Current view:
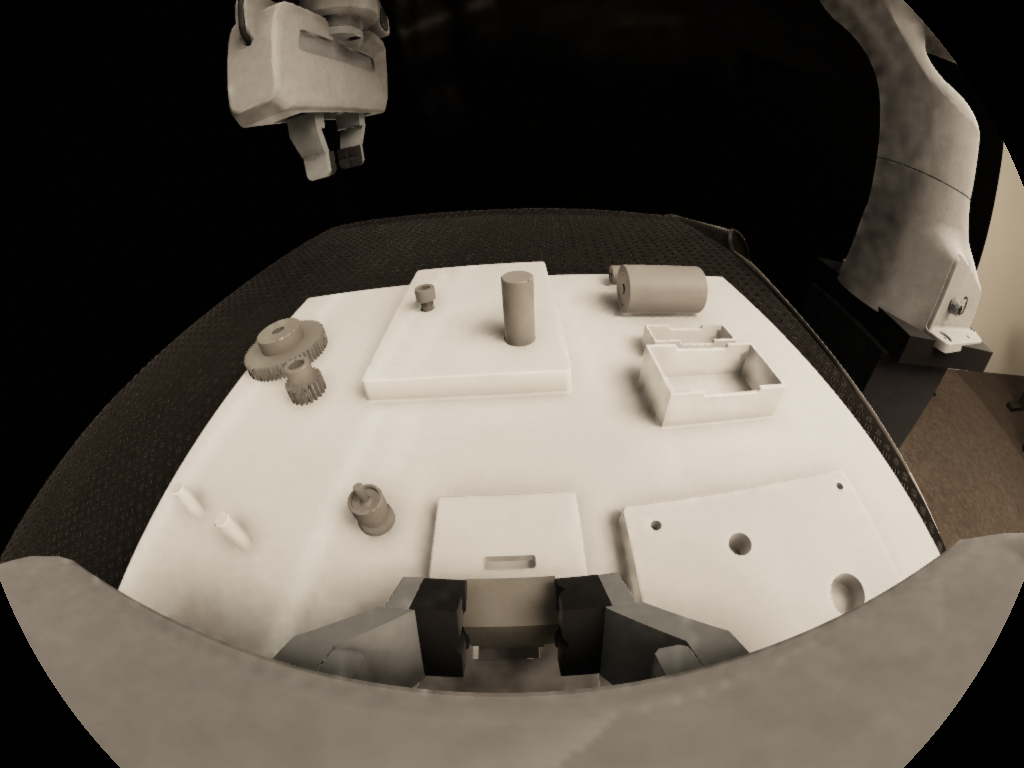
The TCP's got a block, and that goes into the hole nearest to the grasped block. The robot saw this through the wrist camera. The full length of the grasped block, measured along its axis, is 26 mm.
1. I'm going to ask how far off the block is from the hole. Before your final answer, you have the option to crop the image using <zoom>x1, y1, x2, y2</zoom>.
<zoom>410, 540, 550, 680</zoom>
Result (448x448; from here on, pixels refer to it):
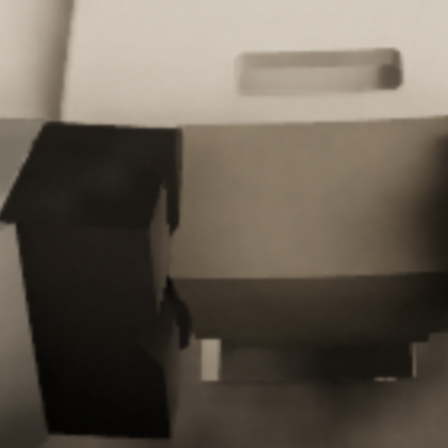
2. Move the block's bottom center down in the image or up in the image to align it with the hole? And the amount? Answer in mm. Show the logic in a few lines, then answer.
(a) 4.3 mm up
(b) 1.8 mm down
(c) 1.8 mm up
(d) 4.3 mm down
Bottom at (329, 304), hole at (307, 329)
Gap along the axis ≈ 2.5 mm
Pushed straight in, it lands at (331, 310)
Its miss has a component of 18.1 px up in the image
Scale that way ≈ 10.25 px/mm
Offset = 18.1 / 10.25 = 1.8 mm
Answer: b
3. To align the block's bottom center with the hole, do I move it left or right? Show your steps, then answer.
Bottom at (329, 304), hole at (307, 329)
Gap along the axis ≈ 2.5 mm
Pushed straight in, it lands at (331, 310)
Its miss has a component of 23.7 px right
Scale that way ≈ 11.34 px/mm
Offset = 23.7 / 11.34 = 2.1 mm
Answer: left
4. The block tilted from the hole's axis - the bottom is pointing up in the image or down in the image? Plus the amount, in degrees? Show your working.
Bottom at (329, 304)
20 mm back along its center line: (324, 226)
If it were straight, that would be at (316, 244)
The difference has a component of 18.2 px up in the image
At about 12.36 px/mm, that's 18.2 / 12.36 = 1.5 mm
Its tail end leans asin(1.5 / 20) = 4° that way, so its bottom points down in the image
Answer: 4° down
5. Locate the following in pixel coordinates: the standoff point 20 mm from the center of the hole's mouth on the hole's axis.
(289, 275)
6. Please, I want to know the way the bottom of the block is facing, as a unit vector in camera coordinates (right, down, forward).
[0.02, 0.83, 0.56]
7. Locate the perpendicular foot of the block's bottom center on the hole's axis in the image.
(305, 323)
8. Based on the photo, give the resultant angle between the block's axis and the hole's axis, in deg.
5
